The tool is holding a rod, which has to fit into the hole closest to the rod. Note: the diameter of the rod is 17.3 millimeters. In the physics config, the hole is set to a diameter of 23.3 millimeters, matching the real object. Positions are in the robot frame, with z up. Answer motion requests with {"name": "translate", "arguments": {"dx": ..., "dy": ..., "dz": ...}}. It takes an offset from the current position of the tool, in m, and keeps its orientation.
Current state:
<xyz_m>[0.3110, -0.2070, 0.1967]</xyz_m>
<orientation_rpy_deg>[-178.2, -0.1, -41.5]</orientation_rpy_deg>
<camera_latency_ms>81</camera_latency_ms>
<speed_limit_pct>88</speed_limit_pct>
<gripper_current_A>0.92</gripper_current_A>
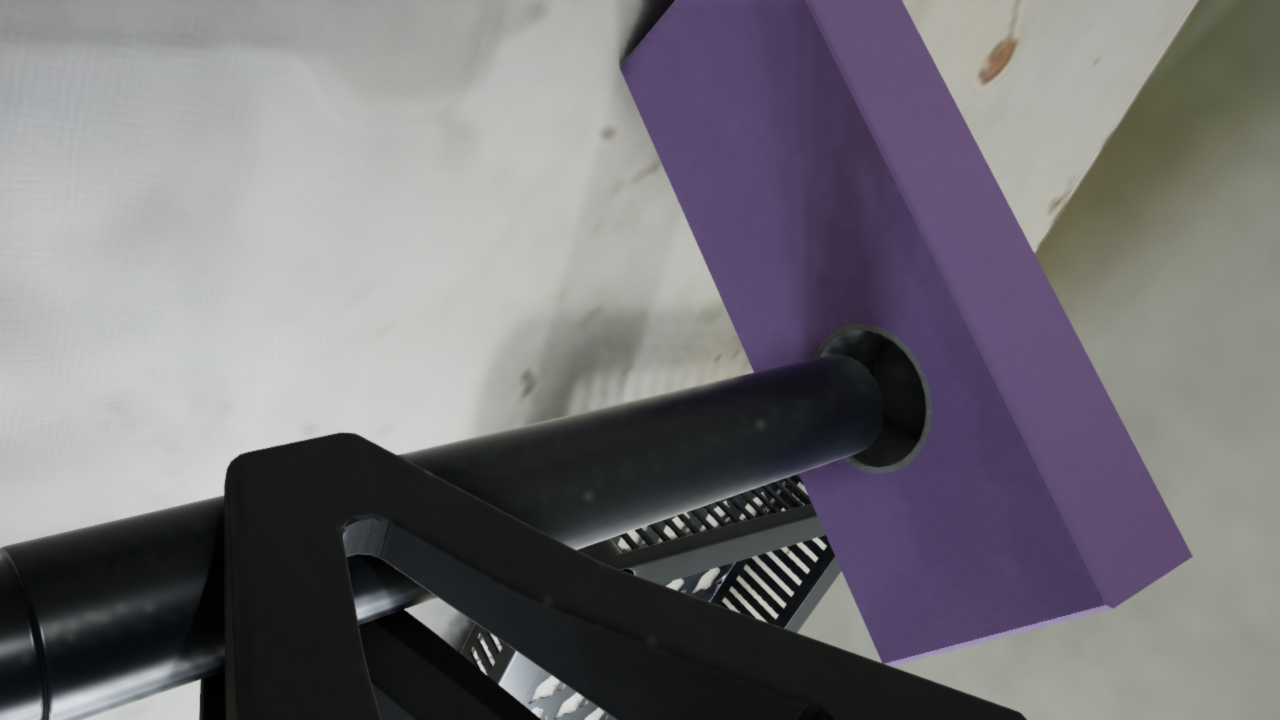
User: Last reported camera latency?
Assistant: 81 ms
